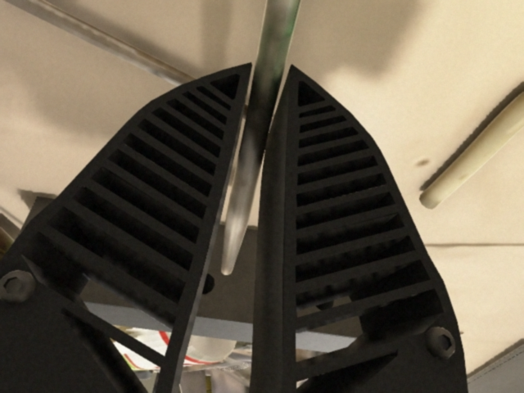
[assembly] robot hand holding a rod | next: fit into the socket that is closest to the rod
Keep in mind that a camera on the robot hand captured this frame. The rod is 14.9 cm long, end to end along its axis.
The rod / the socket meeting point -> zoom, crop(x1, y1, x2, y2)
crop(150, 190, 290, 330)
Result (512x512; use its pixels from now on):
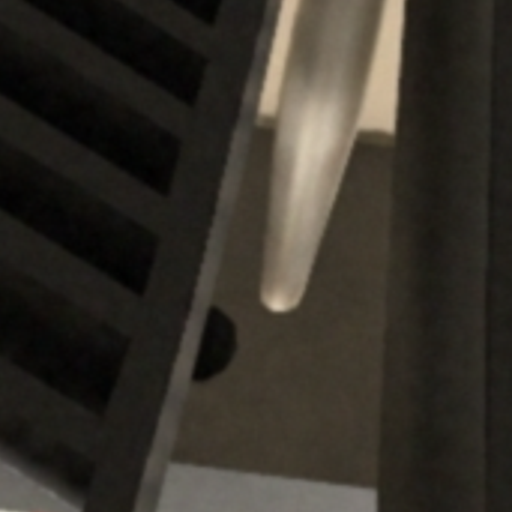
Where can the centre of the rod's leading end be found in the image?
[281, 291]
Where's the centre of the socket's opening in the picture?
[197, 342]
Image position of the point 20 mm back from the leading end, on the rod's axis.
[300, 200]
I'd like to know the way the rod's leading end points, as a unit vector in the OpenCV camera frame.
[-0.16, 0.54, 0.83]
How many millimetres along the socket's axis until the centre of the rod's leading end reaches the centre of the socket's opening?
28.9 mm
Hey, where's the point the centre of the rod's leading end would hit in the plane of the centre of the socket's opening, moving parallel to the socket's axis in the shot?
[259, 389]
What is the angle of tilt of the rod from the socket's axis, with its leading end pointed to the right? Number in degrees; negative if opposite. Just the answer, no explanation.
0
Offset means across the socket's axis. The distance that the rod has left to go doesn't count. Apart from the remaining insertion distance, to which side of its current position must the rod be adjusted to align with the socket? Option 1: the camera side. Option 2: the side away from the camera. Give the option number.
2
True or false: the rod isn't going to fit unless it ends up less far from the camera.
False
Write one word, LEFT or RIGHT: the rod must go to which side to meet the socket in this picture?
LEFT
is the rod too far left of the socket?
no
